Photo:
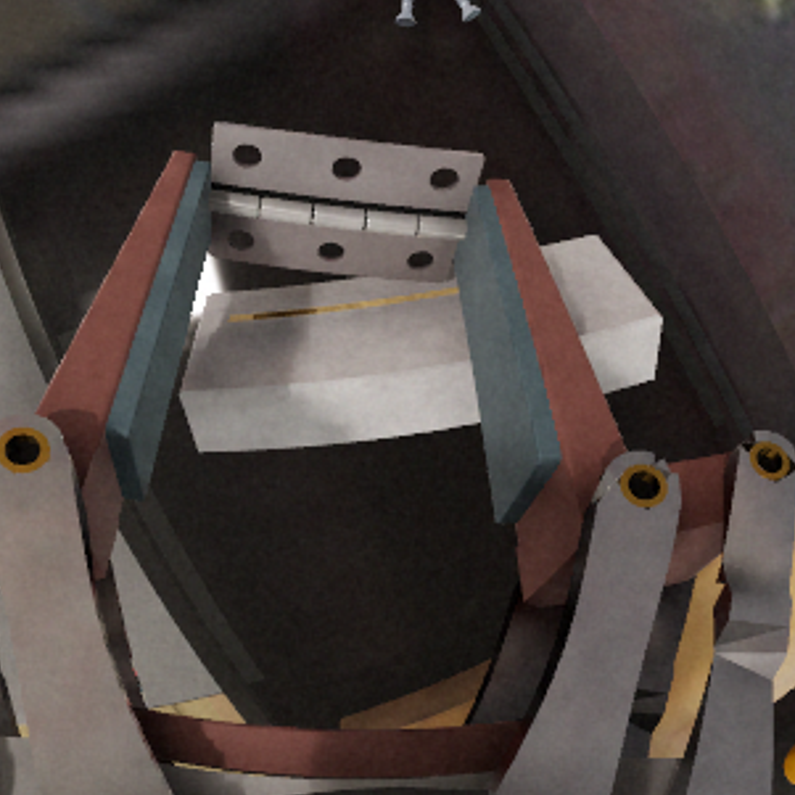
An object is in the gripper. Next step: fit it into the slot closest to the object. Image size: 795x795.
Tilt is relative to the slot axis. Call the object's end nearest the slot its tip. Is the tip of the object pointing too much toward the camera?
No

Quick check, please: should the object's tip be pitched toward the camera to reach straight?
Yes

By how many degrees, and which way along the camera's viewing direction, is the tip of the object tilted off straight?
15° away from the camera

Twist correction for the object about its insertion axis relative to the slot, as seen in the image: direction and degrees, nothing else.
counterclockwise 3°

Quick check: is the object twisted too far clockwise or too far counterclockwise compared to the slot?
clockwise

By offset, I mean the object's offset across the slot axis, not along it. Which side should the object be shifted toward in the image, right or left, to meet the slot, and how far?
Right, 8 mm

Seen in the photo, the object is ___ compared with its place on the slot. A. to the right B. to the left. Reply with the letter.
B

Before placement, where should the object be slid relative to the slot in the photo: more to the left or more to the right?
It should be slid more to the right.

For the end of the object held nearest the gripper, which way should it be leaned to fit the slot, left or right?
left

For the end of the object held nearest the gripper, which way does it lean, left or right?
right
